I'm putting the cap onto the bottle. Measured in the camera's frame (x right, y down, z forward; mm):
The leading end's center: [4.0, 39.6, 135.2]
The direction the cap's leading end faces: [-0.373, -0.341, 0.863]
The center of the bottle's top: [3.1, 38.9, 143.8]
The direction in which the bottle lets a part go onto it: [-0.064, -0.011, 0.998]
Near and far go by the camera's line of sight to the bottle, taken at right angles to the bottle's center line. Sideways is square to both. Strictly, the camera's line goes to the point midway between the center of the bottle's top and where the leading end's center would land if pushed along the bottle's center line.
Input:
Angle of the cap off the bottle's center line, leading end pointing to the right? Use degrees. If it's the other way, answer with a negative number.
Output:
-11.9
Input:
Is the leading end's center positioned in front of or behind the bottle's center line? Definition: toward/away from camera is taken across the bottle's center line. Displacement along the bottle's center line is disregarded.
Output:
Behind
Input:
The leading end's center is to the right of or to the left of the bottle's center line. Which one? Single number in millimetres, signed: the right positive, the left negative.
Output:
0.1
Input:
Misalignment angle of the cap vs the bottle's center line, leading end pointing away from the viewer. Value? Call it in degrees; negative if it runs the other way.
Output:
-24.8
